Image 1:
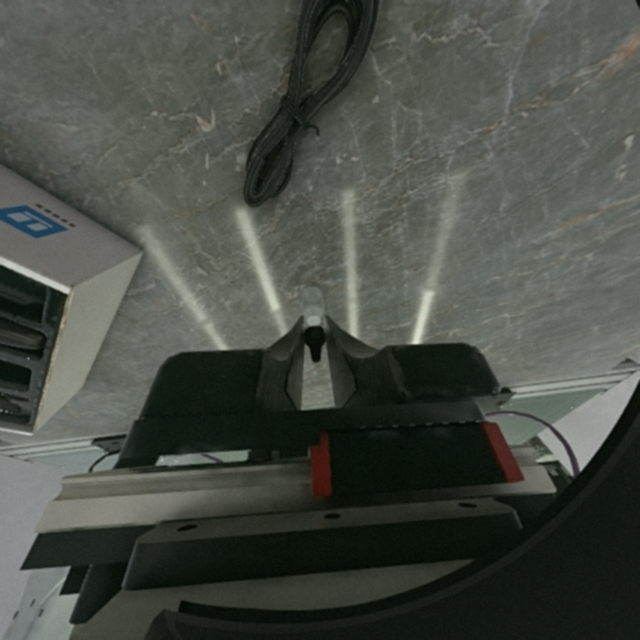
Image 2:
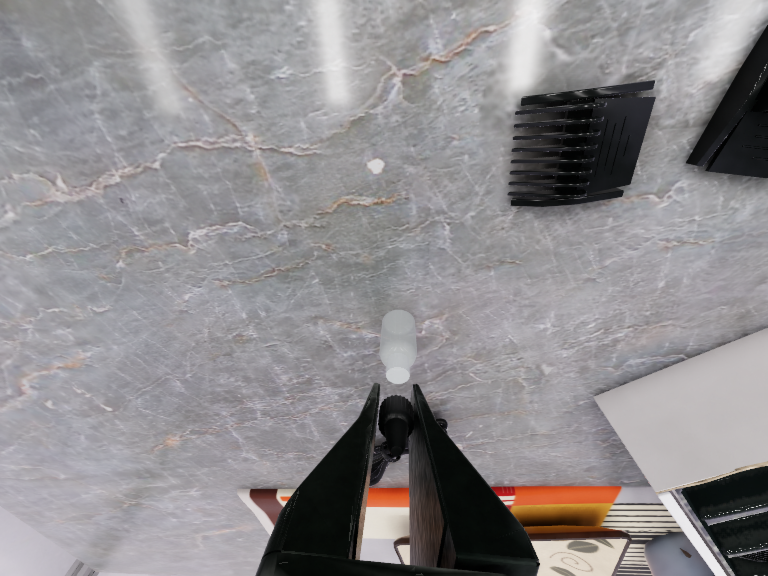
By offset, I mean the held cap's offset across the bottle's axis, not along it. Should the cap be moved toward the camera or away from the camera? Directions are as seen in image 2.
toward the camera
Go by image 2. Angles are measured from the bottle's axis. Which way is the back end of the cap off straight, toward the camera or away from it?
Toward the camera, by 19°.
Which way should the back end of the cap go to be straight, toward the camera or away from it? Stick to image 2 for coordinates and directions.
Away from the camera, by 19°.
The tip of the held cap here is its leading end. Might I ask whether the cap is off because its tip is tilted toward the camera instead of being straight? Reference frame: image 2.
No
